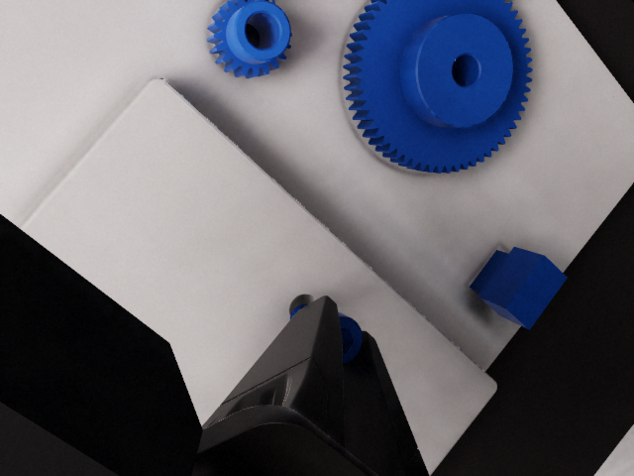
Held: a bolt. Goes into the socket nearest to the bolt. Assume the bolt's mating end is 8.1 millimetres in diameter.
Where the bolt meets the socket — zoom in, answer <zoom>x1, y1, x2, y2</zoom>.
<zoom>270, 270, 370, 370</zoom>
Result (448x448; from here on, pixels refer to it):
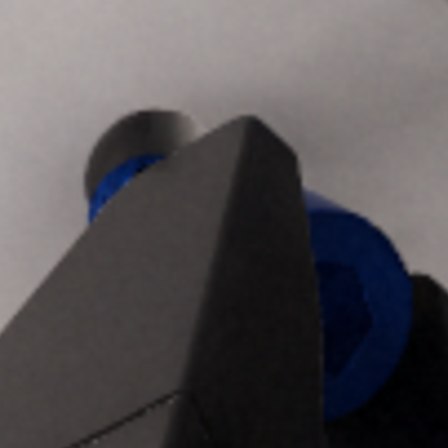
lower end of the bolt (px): (144,212)
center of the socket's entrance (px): (152,176)
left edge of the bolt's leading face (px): (85,219)
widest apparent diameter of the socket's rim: 136 px
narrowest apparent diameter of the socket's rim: 121 px
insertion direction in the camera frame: [-0.33, -0.17, 0.93]
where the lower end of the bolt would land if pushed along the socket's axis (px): (134,203)
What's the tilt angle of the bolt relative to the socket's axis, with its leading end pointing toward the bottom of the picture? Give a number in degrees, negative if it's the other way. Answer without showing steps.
3
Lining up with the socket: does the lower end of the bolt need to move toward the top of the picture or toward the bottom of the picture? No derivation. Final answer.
up
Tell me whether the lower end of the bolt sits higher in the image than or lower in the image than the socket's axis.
lower
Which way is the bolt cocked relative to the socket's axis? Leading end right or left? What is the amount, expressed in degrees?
2° left
